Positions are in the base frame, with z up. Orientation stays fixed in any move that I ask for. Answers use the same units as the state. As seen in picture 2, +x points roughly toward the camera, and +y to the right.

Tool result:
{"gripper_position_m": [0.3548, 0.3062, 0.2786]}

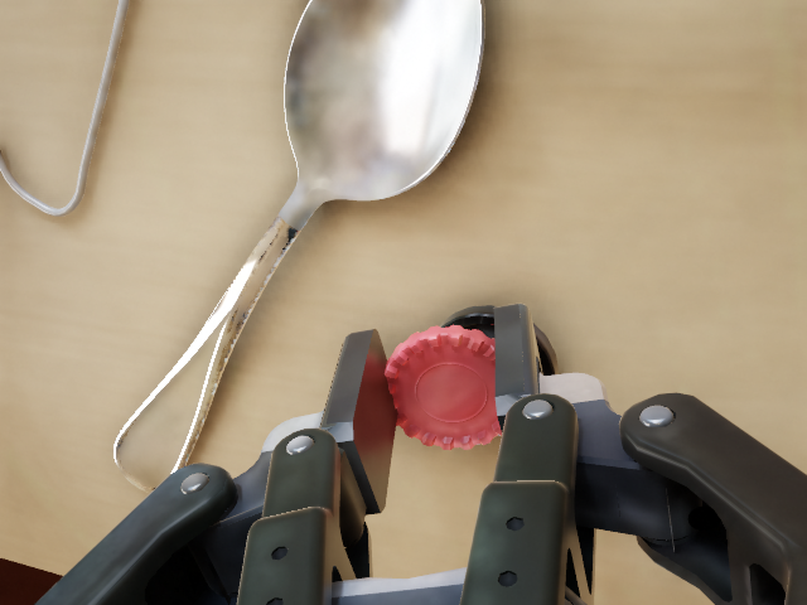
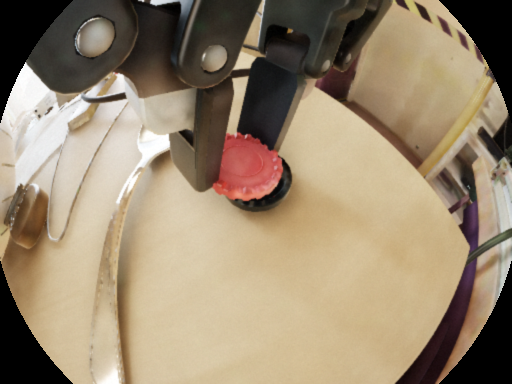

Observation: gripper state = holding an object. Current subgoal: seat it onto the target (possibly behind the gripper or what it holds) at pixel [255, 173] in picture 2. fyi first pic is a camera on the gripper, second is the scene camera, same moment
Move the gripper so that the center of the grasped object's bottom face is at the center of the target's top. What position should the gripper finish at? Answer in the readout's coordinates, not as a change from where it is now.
[0.3527, 0.3125, 0.2711]
